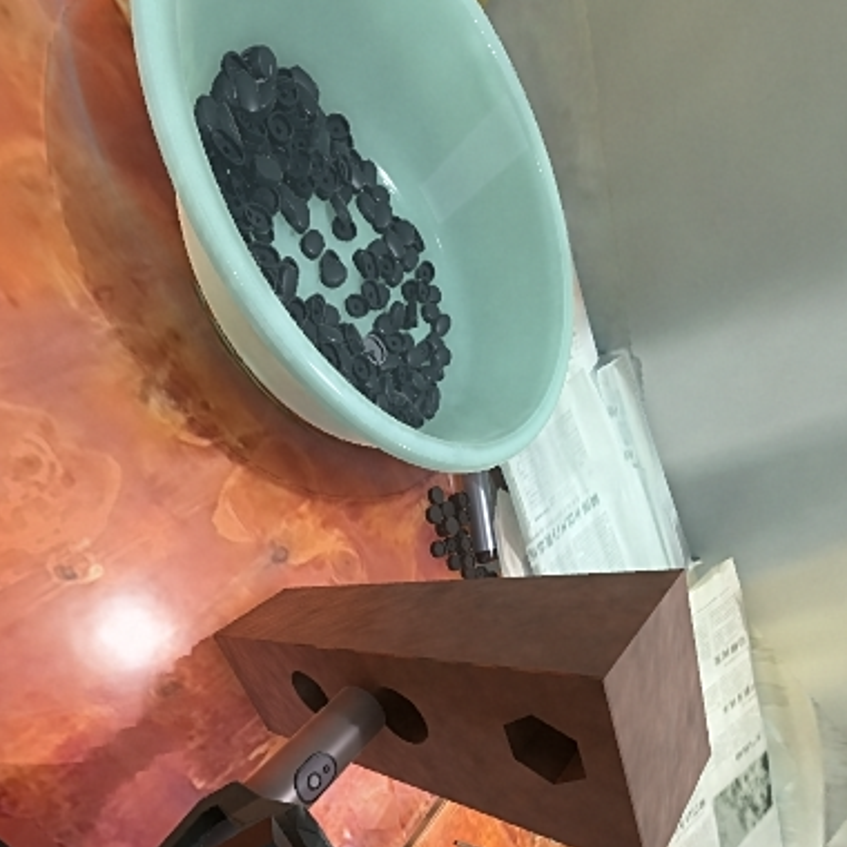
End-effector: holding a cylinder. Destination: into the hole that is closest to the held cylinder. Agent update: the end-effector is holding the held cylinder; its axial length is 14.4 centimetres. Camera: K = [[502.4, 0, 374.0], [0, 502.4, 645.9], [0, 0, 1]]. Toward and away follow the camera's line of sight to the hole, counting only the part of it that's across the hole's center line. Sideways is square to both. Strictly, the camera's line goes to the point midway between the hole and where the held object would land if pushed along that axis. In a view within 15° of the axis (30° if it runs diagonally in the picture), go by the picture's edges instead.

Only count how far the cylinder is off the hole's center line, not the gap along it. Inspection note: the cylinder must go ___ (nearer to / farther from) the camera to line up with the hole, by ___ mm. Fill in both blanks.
Nearer to, 9.7 mm
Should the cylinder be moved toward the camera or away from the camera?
toward the camera
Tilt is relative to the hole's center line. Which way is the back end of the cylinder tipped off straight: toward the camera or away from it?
The back end is tipped toward the camera.
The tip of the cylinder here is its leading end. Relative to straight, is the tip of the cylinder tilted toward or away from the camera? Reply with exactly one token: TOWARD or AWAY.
AWAY
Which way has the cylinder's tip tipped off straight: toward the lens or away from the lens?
Away from the lens, by 6°.
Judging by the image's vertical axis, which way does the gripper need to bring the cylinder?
Down
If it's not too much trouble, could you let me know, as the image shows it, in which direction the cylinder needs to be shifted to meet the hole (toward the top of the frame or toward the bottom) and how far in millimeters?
Toward the bottom of the frame, 12.1 mm
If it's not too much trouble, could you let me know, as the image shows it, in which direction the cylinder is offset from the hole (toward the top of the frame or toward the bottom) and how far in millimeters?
Toward the top of the frame, 12.1 mm
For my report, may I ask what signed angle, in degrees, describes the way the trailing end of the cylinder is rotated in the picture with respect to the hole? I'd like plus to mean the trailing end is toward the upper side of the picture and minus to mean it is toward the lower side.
-3°
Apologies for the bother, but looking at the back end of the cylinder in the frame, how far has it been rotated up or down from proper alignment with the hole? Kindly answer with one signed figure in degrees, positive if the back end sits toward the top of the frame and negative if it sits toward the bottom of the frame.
-3°
